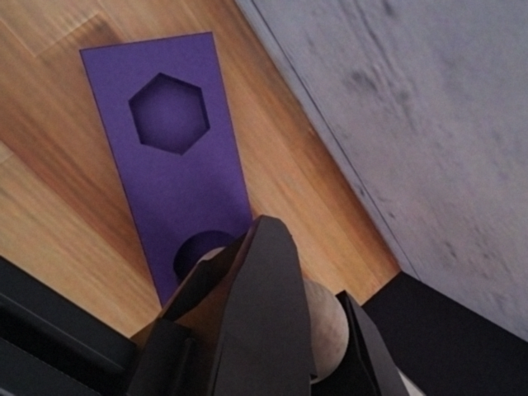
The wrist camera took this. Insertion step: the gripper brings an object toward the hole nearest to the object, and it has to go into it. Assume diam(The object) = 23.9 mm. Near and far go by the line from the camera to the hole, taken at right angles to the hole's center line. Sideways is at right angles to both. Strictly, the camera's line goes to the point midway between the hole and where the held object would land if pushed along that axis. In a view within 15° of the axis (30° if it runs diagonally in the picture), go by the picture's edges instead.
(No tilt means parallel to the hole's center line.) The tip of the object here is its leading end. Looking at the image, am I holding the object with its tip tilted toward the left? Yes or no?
Yes
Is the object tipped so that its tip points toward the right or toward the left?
Its tip points toward the left.
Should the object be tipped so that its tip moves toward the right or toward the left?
Its tip should move toward the right.
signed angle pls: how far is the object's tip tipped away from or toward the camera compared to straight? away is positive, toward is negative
+10°
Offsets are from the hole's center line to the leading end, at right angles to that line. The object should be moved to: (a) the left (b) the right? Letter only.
a
